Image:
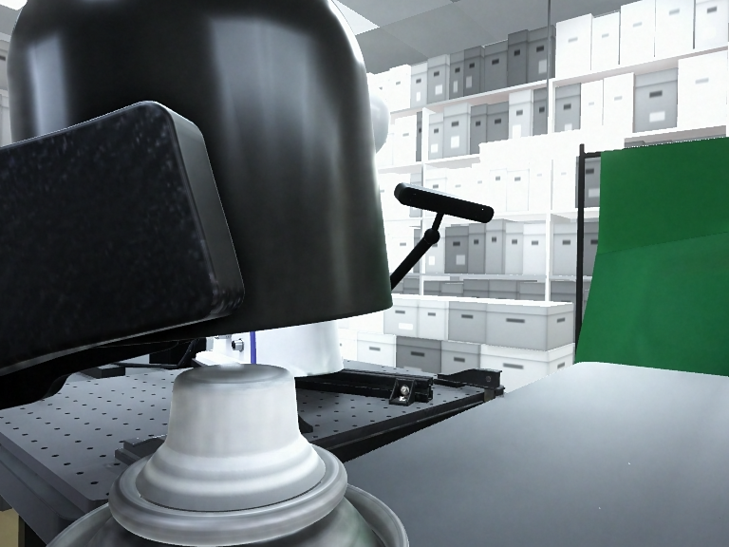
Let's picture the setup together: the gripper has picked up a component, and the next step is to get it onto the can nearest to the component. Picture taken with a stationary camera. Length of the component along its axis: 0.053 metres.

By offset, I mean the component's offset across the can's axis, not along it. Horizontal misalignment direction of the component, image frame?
left
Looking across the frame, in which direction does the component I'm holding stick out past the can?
To the left.
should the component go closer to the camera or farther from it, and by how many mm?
closer to the camera, 8 mm
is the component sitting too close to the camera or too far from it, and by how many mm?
too far from the camera, 8 mm
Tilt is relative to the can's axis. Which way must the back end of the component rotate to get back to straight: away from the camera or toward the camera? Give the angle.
Toward the camera, 2.7°
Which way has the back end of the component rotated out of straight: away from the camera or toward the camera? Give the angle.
Away from the camera, 2.7°
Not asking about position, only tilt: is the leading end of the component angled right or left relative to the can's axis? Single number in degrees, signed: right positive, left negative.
6.2
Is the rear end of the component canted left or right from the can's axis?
left
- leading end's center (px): x=225, y=322
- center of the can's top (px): x=236, y=372
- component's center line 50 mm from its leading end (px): x=195, y=7
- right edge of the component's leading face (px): x=386, y=304
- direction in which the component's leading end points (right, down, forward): [0.10, 0.99, -0.01]
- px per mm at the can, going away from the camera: 1.3
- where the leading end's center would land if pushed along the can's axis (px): x=225, y=362
